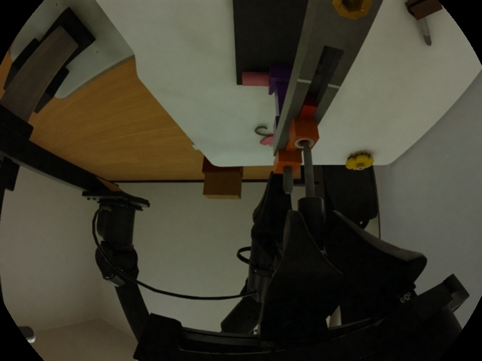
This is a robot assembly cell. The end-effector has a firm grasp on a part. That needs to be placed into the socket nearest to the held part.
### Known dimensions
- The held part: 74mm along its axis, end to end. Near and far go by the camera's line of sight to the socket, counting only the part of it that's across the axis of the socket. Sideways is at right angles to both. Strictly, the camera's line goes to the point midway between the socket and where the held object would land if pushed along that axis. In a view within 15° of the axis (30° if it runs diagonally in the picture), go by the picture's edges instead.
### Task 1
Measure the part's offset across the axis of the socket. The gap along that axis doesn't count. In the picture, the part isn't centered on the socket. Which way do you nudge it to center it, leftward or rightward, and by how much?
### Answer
Leftward, 1.5 mm

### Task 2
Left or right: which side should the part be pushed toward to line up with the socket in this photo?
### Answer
left

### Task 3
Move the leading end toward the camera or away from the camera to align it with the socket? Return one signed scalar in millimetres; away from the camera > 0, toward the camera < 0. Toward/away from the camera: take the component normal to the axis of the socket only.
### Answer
2.6

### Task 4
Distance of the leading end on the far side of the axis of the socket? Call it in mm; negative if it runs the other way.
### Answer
-2.6
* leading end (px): (306, 144)
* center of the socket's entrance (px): (304, 143)
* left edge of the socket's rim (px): (297, 143)
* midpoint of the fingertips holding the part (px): (308, 221)
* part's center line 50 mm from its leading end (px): (310, 213)
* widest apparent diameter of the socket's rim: 13 px
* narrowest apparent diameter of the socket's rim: 6 px
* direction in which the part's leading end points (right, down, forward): [0.05, -0.96, 0.29]
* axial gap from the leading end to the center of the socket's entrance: 2.1 mm
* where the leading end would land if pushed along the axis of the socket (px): (306, 141)
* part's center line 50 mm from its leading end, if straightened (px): (310, 213)
